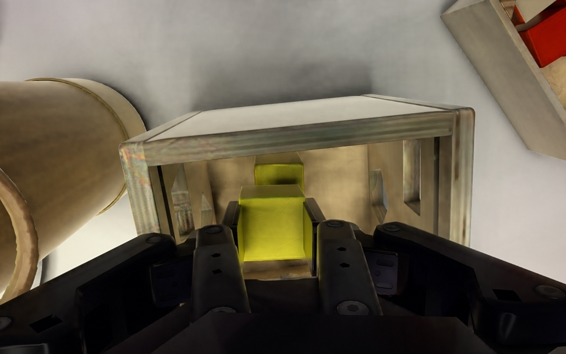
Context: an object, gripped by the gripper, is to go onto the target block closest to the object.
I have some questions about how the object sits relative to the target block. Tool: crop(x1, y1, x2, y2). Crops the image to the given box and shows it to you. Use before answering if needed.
crop(230, 140, 340, 250)
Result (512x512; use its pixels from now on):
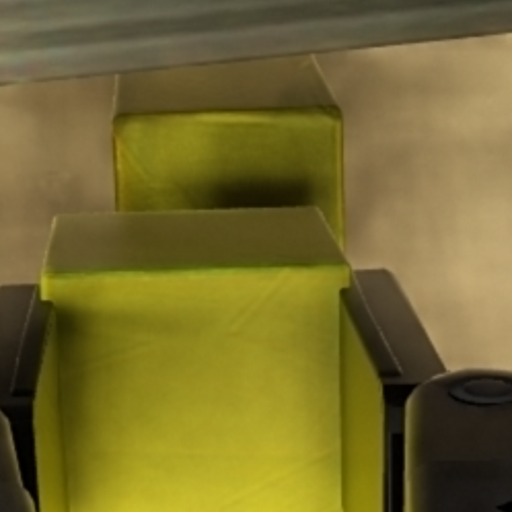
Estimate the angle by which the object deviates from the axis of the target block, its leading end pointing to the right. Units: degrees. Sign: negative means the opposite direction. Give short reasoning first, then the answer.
Leading end at (190,336)
20 mm back along its center line: (196,390)
If it were straight, that would be at (193,406)
The difference has a component of 4.3 px to the right
At about 10.0 px/mm, that's 4.3 / 10.0 = 0.4 mm
Its tail end leans asin(0.4 / 20) = 1° that way, so its leading end points to the left
Final answer: -1
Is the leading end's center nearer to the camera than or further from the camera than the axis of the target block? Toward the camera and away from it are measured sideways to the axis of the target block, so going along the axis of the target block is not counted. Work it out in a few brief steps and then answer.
Leading end at (190,336), target block at (231,222)
Gap along the axis ≈ 28.1 mm
Pushed straight on, it lands at (185,259)
Its miss has a component of 31.3 px further from the camera
Scale that way ≈ 7.51 px/mm
Offset = 31.3 / 7.51 = 4.2 mm
Final answer: Further
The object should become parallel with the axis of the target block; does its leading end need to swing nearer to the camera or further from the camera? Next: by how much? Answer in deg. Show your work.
If it were straight, the object would be seen about 20° from end-on
It's seen about 16° from end-on
Its tail end leans 20 - 16 = 4° nearer to the camera, so its leading end points further from the camera
Final answer: 4 deg nearer
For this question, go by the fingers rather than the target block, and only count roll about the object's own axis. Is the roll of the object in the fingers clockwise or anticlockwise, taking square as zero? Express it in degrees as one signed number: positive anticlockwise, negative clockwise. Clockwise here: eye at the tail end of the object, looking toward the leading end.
0
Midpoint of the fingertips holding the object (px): (195,365)
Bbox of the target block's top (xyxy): [110, 106, 347, 335]
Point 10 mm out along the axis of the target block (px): (234,246)
